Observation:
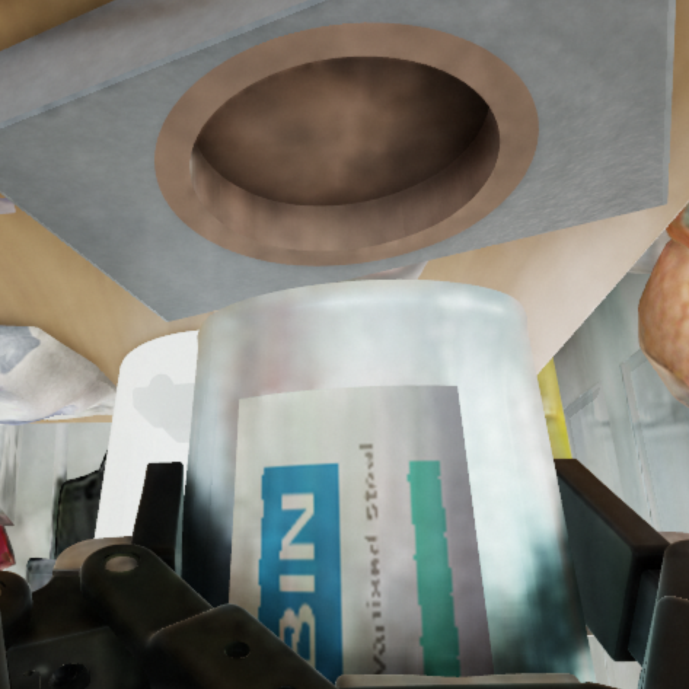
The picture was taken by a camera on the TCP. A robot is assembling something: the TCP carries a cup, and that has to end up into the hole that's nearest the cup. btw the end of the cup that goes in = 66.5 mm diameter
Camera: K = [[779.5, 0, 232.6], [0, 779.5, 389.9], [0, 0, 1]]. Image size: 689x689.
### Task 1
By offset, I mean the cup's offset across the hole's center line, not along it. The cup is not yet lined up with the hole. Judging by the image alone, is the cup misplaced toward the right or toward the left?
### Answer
Toward the right
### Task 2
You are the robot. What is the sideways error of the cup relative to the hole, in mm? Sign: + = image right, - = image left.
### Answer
+1.0 mm
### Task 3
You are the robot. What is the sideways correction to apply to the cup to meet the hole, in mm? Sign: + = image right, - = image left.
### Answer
-1.0 mm
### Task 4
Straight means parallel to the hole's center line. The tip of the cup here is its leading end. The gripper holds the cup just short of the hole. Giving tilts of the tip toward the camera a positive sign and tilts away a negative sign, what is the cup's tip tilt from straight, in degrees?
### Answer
+11°
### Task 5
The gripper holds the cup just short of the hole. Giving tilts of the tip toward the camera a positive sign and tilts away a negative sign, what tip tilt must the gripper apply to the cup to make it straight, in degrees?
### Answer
-11°
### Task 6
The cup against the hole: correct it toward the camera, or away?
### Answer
away
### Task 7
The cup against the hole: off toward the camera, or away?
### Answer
toward the camera
